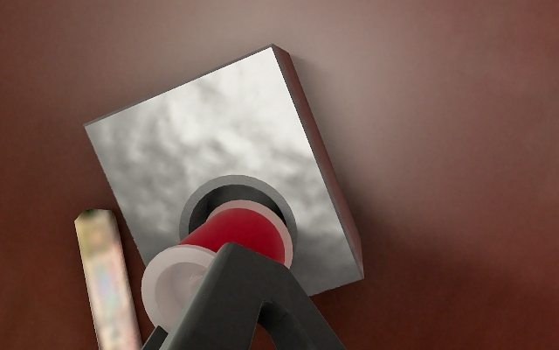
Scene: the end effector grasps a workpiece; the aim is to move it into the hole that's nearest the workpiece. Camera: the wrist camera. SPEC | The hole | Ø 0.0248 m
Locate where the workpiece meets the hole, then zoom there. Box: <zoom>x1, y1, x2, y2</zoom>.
<zoom>150, 130, 370, 350</zoom>
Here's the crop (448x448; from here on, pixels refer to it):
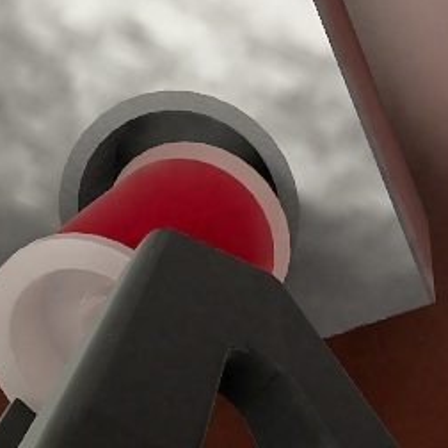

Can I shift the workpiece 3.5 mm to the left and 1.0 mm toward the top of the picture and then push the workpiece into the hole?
No. Tilt the workpiece's tail end 11° to the right and 7° toward the top of the picture, pivoting on its leading end. Then make that move, and push it straight in.

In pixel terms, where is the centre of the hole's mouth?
x=177, y=211

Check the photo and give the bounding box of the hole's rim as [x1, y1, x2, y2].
[77, 110, 279, 309]

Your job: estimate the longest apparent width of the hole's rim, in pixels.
207 px

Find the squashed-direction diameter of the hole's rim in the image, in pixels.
195 px

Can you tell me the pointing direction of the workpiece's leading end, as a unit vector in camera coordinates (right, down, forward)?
[0.32, -0.28, 0.91]

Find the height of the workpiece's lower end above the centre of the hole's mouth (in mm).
4.9 mm

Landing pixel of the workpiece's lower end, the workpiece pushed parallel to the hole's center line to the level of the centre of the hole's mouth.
x=206, y=220
